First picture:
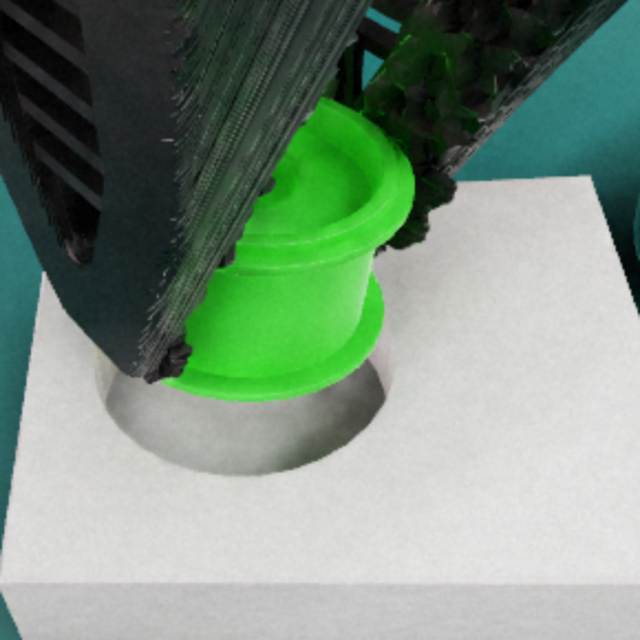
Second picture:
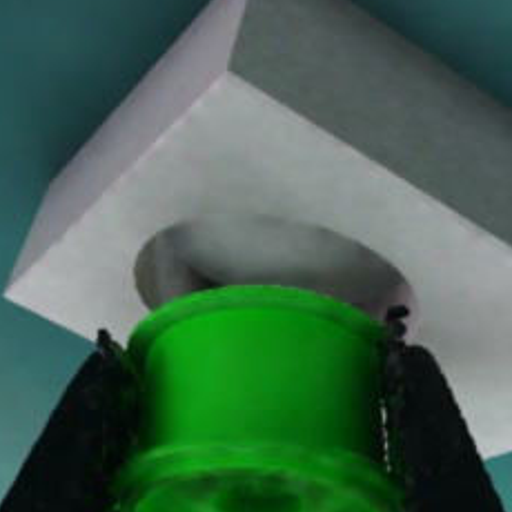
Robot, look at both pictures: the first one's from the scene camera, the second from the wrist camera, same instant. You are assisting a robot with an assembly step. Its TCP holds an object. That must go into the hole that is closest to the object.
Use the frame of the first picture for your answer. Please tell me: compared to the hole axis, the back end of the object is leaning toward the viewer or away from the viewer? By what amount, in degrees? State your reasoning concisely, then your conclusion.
Leading end at (237, 308)
10 mm back along its center line: (244, 243)
If it were straight, that would be at (235, 249)
The difference has a component of 6.5 px away from the viewer
At about 6.1 px/mm, that's 6.5 / 6.1 = 1.1 mm
Its back end leans asin(1.1 / 10) = 6° that way, so its leading end points toward the viewer
=> away, 6°

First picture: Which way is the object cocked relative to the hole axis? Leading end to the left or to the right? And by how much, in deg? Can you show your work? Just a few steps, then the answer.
Leading end at (237, 308)
10 mm back along its center line: (244, 243)
If it were straight, that would be at (235, 249)
The difference has a component of 9.3 px to the right
At about 8.77 px/mm, that's 9.3 / 8.77 = 1.1 mm
Its back end leans asin(1.1 / 10) = 6° that way, so its leading end points to the left
=> left, 6°
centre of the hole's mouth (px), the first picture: (241, 350)
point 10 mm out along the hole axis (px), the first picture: (239, 296)
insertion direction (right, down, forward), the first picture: [0.12, 0.62, 0.77]
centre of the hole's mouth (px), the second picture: (272, 303)
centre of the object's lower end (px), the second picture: (261, 353)
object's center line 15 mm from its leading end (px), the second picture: (259, 467)
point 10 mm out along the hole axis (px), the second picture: (259, 370)
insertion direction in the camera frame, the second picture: [0.22, -0.74, 0.63]
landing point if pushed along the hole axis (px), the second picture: (271, 302)
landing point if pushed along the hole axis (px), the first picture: (239, 349)
